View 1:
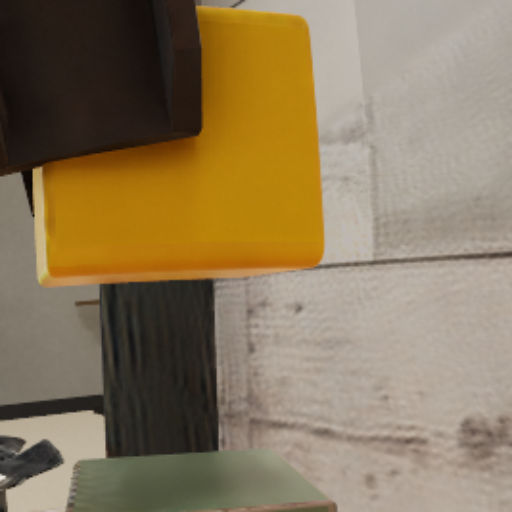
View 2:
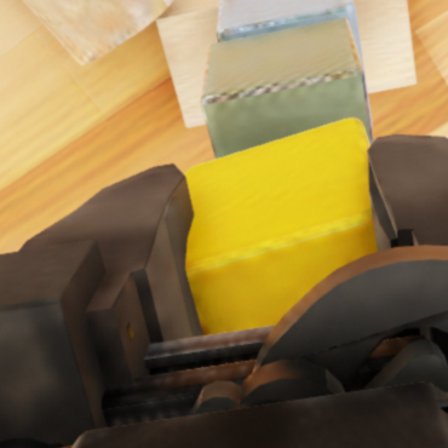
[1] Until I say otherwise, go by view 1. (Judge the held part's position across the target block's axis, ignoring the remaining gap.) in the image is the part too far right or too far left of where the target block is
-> too far left
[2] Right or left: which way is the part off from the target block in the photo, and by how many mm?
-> Left, 1.7 mm
